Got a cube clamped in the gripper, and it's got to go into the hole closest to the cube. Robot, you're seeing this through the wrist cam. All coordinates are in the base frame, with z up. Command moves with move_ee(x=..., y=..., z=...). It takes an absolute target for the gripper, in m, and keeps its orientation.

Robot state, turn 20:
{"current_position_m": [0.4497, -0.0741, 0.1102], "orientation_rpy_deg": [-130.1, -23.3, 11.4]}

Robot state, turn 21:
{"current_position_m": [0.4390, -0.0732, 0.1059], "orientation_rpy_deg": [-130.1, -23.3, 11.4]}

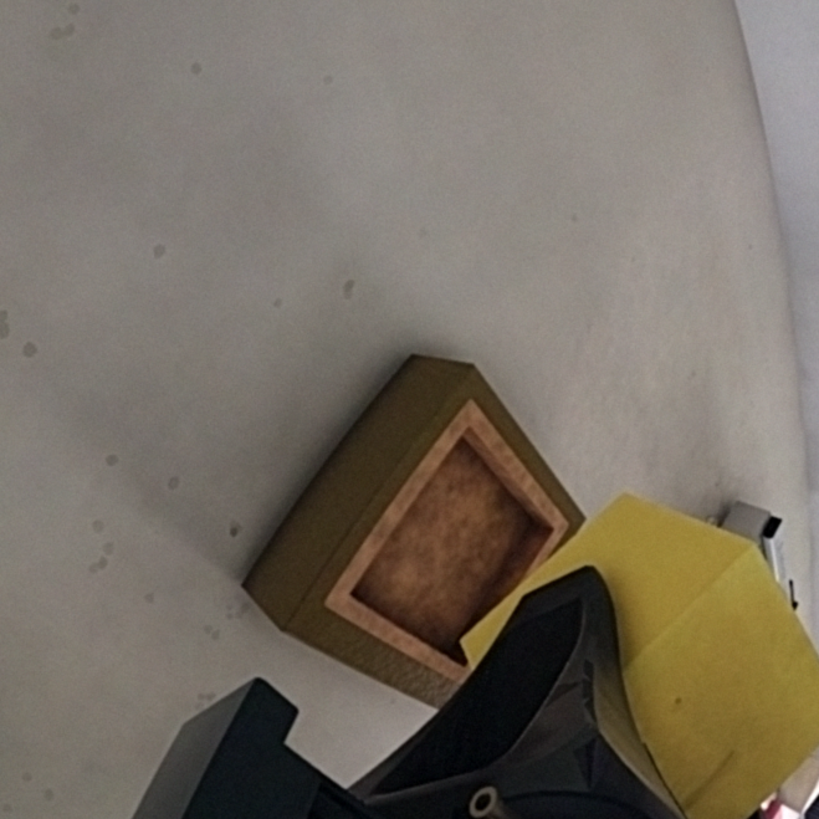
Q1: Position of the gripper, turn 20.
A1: [0.4497, -0.0741, 0.1102]

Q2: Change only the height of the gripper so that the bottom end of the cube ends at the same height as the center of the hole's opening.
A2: move_ee(x=0.4390, y=-0.0732, z=0.0547)
